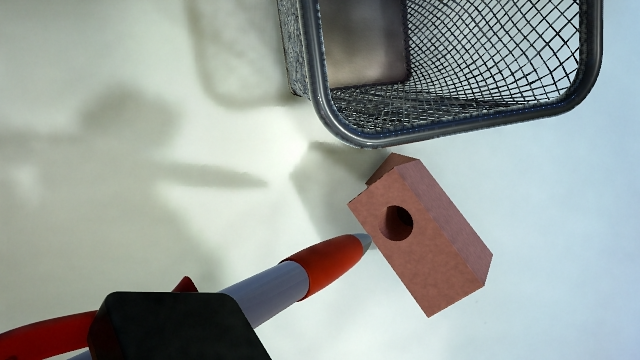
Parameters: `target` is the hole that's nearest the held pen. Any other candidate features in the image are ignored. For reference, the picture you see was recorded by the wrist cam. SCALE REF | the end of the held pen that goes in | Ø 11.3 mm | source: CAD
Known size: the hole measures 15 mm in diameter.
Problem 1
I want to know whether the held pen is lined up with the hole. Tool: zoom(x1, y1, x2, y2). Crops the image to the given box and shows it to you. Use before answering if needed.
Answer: zoom(300, 160, 450, 310)
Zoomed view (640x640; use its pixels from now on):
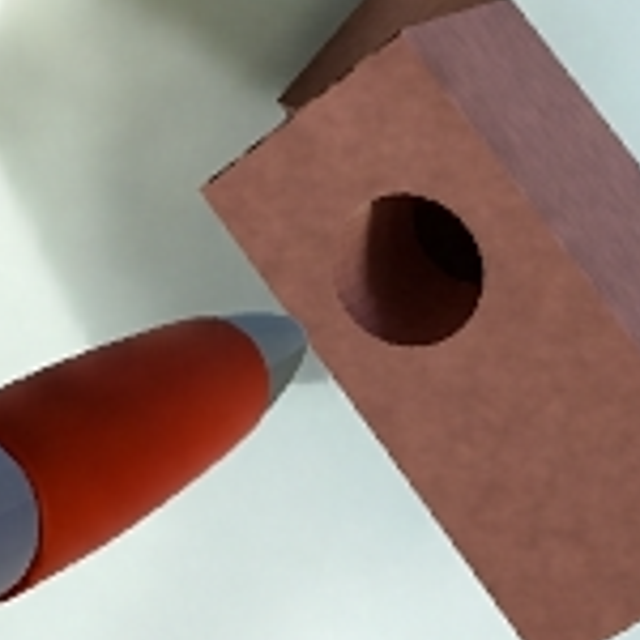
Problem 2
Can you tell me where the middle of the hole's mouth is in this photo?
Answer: [406, 270]
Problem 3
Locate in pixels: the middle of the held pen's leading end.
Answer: [285, 339]
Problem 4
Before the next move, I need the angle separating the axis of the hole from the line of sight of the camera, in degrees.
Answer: 20°
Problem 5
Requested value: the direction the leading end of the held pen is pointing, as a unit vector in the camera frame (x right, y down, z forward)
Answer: [0.43, -0.06, 0.90]
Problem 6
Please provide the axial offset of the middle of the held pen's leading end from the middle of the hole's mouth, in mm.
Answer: 25 mm
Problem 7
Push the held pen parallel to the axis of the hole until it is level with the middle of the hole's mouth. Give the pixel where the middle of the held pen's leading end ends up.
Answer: [370, 280]
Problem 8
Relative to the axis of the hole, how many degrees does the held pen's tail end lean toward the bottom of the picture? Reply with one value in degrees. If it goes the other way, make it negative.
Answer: -3
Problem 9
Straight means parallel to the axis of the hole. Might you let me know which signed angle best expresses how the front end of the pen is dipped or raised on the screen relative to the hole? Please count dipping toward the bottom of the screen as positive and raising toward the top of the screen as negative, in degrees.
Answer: +3°
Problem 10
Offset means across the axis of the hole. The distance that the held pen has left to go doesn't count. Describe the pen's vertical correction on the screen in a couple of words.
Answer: Move it up
